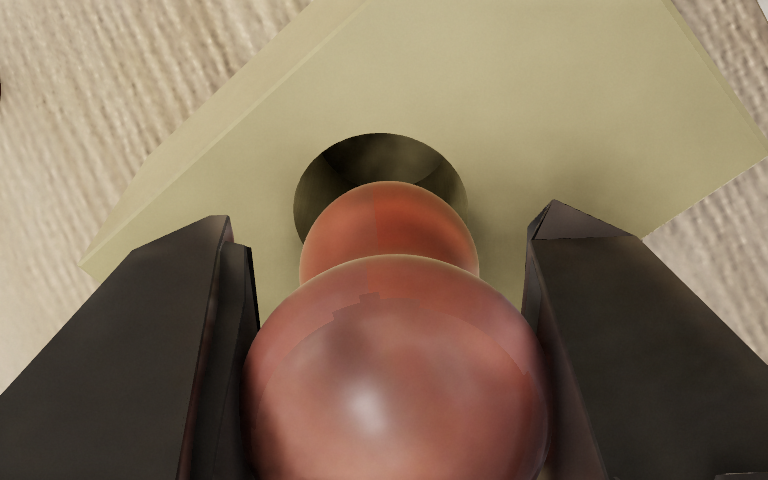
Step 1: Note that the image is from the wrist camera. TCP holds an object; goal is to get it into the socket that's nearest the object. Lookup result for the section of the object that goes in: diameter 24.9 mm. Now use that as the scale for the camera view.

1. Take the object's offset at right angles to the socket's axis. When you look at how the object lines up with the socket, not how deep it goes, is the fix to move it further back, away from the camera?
No

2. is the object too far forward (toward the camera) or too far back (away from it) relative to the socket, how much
too far back, 5 mm

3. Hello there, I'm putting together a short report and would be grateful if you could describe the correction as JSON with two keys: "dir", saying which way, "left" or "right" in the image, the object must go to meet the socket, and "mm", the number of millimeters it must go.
{"dir": "left", "mm": 1}

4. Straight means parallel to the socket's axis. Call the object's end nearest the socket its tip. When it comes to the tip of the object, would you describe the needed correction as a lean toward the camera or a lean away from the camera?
Toward
